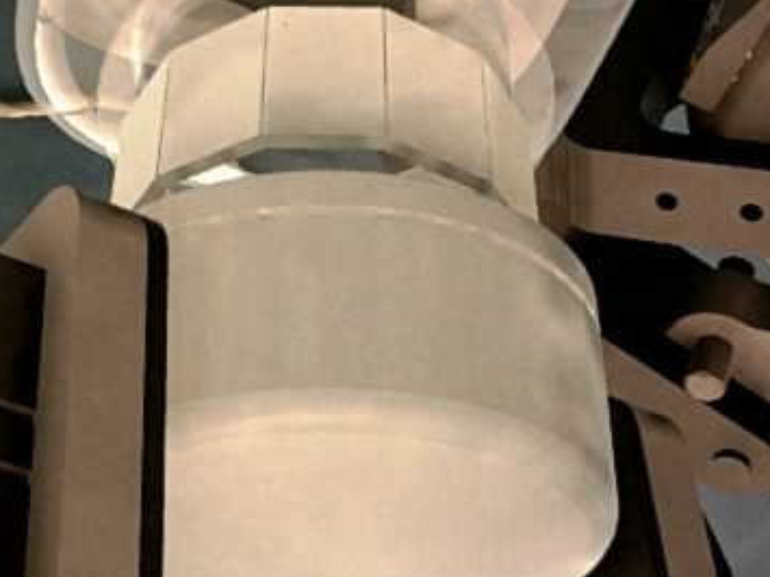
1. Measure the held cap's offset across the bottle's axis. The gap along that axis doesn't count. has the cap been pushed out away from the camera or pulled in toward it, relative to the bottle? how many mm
pulled in toward the camera, 3.3 mm
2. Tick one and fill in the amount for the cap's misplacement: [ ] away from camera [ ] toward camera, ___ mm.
Toward camera, 3.3 mm
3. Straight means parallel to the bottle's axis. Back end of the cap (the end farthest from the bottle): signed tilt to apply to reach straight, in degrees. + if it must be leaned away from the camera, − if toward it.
-10°
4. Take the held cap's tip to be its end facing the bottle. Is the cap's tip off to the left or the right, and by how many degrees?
The left, 2°
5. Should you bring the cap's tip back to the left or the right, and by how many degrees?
The right, 2°
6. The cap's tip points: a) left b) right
a
